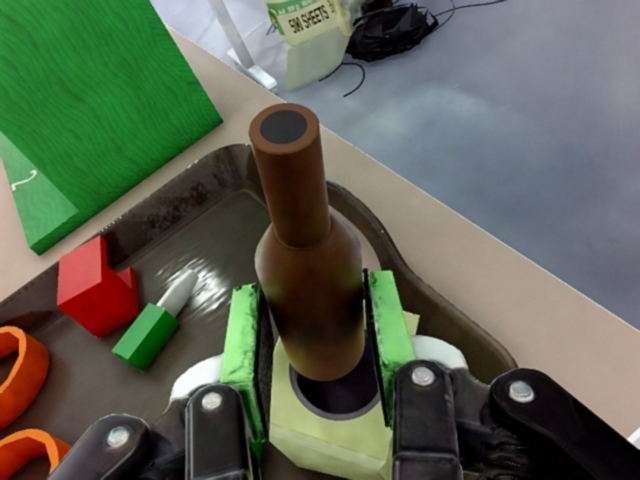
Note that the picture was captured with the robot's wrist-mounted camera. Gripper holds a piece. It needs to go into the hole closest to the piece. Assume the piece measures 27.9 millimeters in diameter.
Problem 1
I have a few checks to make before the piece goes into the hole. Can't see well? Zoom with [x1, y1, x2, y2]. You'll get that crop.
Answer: [180, 120, 480, 420]
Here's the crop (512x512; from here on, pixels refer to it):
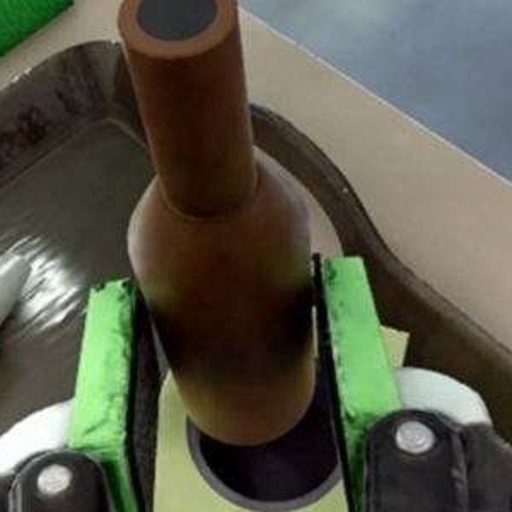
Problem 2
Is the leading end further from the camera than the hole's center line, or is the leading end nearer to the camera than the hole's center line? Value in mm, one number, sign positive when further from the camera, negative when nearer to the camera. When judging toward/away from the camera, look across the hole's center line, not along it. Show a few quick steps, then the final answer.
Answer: Leading end at (246, 379), hole at (271, 424)
Gap along the axis ≈ 6.5 mm
Pushed straight in, it lands at (246, 389)
Its miss has a component of 33.4 px further from the camera
Scale that way ≈ 4.68 px/mm
Offset = 33.4 / 4.68 = 7.1 mm
So: 7.1
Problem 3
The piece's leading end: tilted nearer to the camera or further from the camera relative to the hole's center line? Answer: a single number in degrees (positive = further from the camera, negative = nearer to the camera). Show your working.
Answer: If it were straight, the piece would be seen about 18° from end-on
It's seen about 23° from end-on
Its rear end leans 23 - 18 = 5° further from the camera, so its leading end points nearer to the camera
So: -5
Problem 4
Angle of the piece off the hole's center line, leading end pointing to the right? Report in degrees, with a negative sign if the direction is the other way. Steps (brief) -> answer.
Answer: Leading end at (246, 379)
50 mm back along its center line: (223, 257)
If it were straight, that would be at (249, 278)
The difference has a component of 27.6 px to the left
At about 6.3 px/mm, that's 27.6 / 6.3 = 4.4 mm
Its rear end leans asin(4.4 / 50) = 5° that way, so its leading end points to the right
So: 5
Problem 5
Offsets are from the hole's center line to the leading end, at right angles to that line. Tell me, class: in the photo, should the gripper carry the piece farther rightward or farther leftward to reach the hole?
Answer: It should carry it farther rightward.
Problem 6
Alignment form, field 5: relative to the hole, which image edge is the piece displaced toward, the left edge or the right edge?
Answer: Left edge
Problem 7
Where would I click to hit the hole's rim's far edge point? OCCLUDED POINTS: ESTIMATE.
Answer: (275, 352)
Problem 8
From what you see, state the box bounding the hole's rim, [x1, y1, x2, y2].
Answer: [196, 352, 346, 502]
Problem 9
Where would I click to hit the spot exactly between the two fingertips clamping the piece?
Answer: (233, 316)
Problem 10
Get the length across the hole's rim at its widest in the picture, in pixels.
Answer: 152
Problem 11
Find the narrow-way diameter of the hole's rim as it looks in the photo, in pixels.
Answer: 148
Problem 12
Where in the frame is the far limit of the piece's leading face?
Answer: (251, 317)
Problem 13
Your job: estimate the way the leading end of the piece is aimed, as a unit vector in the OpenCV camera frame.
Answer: [0.08, 0.55, 0.83]
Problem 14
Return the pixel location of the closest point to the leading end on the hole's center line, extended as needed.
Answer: (272, 415)
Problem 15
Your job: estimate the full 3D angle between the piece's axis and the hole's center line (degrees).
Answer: 6
